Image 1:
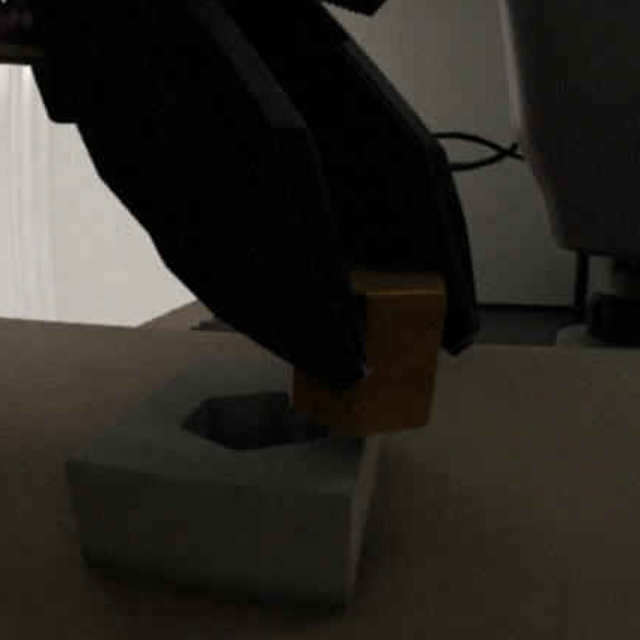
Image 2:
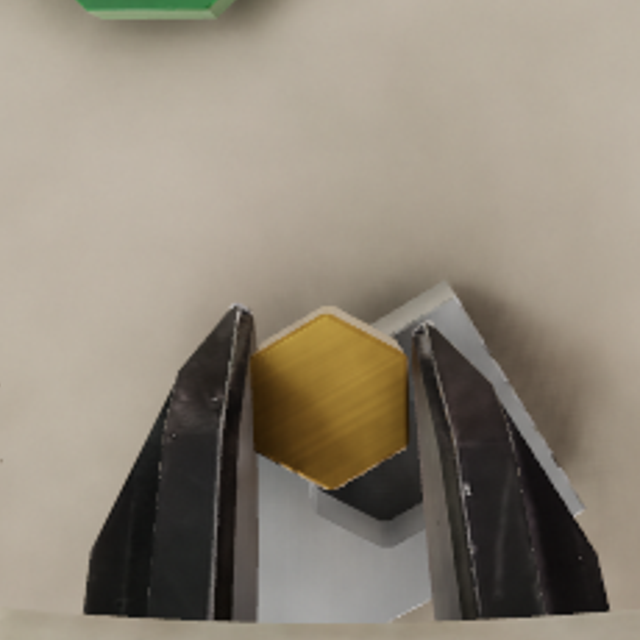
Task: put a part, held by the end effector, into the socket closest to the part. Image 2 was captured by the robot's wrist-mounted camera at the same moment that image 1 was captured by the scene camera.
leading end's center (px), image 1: [362, 404]
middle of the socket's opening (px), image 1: [259, 417]
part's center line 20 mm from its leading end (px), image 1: [375, 273]
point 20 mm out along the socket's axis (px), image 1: [255, 291]
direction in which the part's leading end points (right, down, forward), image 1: [-0.06, 0.97, 0.25]
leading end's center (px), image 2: [329, 383]
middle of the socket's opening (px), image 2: [385, 470]
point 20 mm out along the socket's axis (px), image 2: [390, 515]
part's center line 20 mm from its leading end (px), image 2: [328, 403]
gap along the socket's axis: 3.4 mm
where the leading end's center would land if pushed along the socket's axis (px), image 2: [330, 378]
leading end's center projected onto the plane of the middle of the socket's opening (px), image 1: [362, 425]

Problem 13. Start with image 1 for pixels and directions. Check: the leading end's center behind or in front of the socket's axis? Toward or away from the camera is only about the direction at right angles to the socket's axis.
in front

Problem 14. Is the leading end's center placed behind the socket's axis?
no

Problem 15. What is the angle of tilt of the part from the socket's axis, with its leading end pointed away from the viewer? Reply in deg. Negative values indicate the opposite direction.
4

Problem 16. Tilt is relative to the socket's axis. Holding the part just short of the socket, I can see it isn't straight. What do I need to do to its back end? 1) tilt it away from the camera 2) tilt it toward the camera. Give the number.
1

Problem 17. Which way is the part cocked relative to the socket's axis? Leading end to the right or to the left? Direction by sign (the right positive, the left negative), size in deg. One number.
-4

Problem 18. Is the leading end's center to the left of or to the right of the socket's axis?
right

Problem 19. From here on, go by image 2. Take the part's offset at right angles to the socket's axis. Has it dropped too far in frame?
No

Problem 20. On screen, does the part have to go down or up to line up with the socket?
Down
